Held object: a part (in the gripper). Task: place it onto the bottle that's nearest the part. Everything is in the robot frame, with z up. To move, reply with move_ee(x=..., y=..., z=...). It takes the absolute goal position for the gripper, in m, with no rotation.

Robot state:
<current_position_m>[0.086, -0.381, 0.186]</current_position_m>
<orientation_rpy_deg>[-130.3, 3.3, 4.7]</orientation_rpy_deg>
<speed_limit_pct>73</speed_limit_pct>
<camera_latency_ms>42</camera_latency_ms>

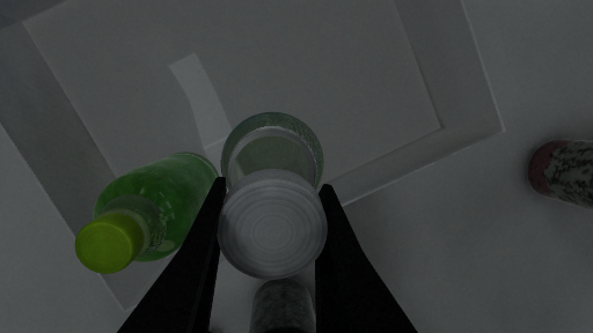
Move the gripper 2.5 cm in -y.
move_ee(x=0.086, y=-0.406, z=0.186)
